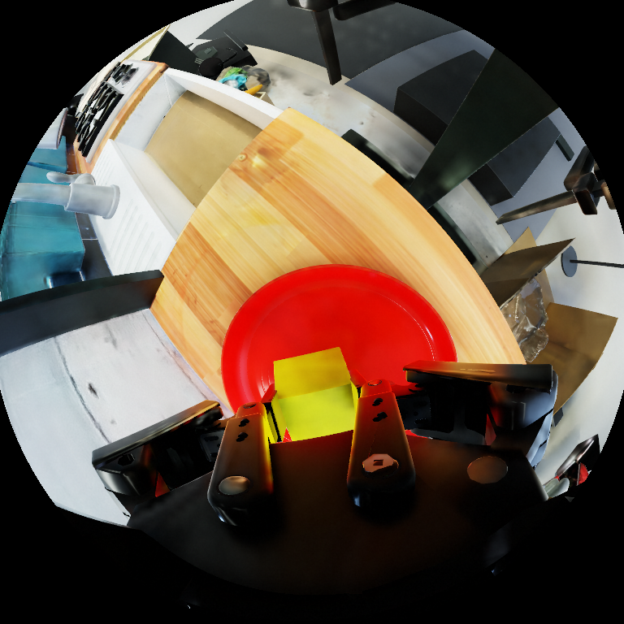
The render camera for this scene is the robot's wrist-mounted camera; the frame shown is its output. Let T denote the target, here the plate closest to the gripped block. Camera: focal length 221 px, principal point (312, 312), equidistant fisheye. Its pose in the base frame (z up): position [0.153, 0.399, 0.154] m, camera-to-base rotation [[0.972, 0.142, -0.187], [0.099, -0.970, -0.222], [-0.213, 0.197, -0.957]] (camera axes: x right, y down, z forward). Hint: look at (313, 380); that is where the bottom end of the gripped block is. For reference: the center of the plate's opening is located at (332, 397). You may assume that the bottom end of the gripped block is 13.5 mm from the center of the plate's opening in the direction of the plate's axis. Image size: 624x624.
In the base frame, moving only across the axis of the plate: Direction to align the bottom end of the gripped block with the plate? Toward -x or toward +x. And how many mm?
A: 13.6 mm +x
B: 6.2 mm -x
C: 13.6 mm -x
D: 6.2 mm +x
A
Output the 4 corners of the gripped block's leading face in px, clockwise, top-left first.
(273, 361), (339, 346), (348, 396), (289, 409)
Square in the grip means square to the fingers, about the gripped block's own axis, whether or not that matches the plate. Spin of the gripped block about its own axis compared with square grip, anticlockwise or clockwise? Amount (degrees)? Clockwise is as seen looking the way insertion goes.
0 degrees
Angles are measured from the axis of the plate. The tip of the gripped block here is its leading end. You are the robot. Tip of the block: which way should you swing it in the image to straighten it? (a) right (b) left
a
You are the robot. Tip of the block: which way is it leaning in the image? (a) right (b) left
b
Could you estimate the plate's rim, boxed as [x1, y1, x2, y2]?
[224, 268, 456, 473]
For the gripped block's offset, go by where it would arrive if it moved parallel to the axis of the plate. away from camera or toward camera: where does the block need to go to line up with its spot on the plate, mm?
away from camera, 17.1 mm
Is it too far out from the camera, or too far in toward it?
Too far in toward the camera, 17.1 mm.
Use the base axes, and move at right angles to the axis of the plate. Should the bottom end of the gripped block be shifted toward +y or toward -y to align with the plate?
-y
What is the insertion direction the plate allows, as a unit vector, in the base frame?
[0.00, 0.00, -1.00]
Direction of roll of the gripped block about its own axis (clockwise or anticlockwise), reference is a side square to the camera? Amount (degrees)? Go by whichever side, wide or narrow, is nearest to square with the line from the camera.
Anticlockwise, 3 degrees
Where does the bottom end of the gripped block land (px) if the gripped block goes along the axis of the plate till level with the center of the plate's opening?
(317, 371)
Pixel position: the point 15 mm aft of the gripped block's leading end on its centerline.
(315, 395)
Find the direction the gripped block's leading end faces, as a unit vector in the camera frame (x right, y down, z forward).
[-0.09, -0.27, 0.96]
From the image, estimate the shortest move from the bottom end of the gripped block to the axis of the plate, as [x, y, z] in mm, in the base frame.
[13.6, -19.2, 0.0]
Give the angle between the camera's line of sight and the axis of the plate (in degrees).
34 degrees
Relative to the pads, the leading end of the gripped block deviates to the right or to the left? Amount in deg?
Left, 2 degrees
